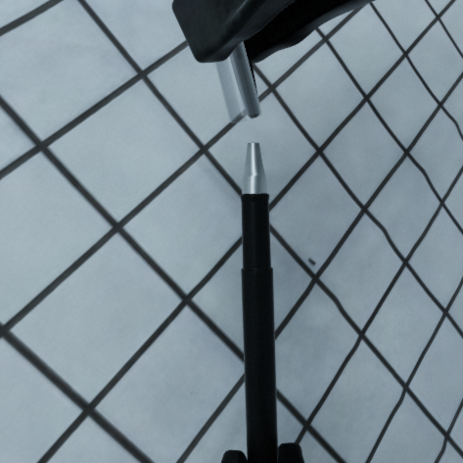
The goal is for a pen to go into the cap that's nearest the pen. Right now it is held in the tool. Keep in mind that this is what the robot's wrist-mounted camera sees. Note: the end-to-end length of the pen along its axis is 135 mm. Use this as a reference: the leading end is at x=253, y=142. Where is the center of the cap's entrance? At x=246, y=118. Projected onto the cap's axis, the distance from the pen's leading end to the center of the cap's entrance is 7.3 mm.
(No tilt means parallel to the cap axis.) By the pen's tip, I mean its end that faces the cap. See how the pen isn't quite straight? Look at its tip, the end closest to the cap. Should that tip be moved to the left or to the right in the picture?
Left
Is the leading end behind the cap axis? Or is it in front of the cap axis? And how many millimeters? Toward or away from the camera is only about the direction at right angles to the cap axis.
Behind, 2.4 mm
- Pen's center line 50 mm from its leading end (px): x=258, y=315
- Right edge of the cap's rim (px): x=261, y=114
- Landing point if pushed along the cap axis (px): x=247, y=119
